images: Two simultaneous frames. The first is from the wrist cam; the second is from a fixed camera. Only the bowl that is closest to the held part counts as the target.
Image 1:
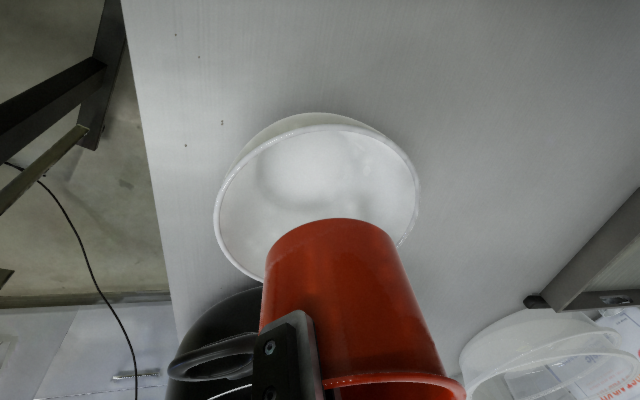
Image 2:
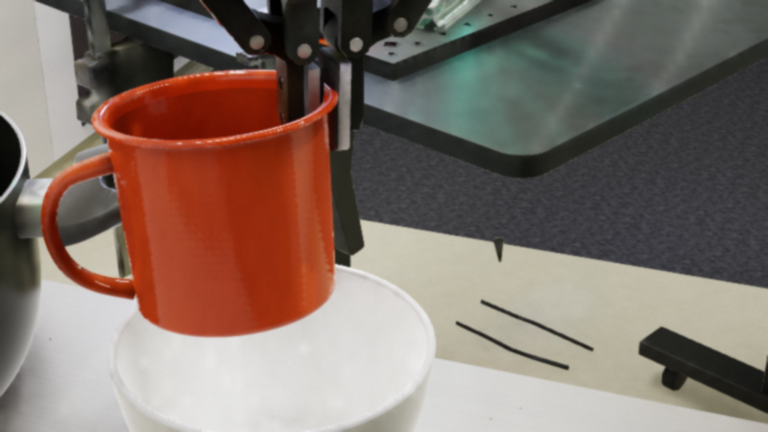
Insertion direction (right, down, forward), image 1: [-0.18, -0.59, 0.78]
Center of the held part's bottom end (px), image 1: x=330, y=261
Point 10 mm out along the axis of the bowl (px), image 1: x=325, y=234

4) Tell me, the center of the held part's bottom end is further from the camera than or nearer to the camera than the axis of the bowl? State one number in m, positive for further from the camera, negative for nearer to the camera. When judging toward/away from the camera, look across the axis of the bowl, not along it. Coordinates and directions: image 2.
0.003

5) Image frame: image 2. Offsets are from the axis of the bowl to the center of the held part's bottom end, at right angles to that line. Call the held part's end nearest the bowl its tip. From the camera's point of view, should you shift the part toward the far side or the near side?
The near side
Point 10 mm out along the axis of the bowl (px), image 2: x=272, y=317
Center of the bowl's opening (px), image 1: x=322, y=223
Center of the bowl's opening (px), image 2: x=273, y=338
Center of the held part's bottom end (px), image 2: x=237, y=295
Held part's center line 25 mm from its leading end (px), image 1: x=336, y=298
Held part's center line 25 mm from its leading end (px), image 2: x=230, y=237
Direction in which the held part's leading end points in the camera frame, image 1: [-0.09, -0.66, 0.75]
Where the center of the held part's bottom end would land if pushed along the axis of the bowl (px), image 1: x=324, y=238

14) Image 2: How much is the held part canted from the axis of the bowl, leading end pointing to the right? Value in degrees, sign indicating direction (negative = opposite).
3
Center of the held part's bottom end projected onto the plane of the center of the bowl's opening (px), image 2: x=240, y=337

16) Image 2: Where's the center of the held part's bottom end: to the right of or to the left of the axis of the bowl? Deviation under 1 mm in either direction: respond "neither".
Left

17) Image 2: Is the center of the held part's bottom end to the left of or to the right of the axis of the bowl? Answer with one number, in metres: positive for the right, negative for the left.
-0.013

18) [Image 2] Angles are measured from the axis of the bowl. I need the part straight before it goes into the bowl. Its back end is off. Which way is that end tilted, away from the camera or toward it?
Away from the camera.

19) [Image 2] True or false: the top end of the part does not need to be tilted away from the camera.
True

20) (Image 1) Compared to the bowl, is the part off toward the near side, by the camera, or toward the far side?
Toward the far side, 13 mm.

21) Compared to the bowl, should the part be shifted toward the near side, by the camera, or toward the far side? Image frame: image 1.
Toward the near side, 13 mm.
